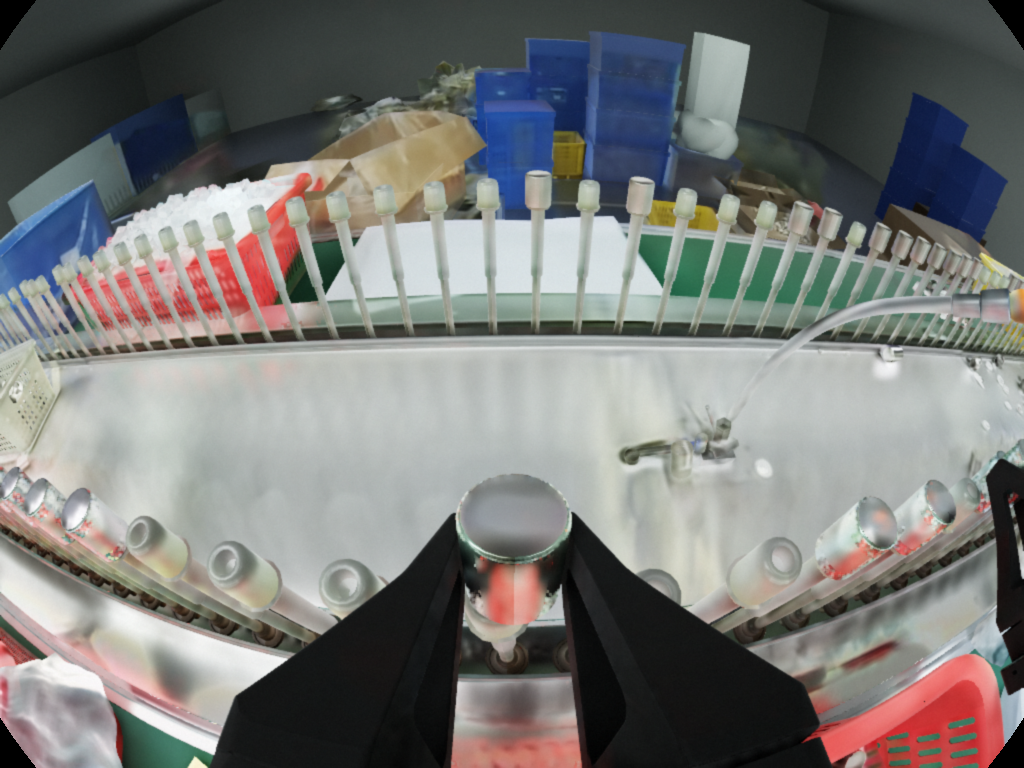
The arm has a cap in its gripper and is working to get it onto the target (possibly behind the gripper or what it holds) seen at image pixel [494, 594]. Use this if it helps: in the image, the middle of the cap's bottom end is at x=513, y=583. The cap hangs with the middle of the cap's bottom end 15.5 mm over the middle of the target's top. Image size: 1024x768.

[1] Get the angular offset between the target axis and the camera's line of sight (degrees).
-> 14°
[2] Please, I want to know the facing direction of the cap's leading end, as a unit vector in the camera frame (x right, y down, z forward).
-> [0.00, 0.83, 0.56]
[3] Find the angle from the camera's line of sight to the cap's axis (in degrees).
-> 29°
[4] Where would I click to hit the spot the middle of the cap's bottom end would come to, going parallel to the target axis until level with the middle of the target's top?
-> x=513, y=596
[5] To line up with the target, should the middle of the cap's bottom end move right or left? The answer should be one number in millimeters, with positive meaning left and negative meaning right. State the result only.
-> 6
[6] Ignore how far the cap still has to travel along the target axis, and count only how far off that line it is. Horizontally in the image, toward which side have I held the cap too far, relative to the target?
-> The right.
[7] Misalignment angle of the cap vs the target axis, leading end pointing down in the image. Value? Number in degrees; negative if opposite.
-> 14
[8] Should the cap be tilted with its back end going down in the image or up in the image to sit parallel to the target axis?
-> down
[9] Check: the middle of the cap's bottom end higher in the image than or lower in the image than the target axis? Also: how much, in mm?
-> lower, 1 mm
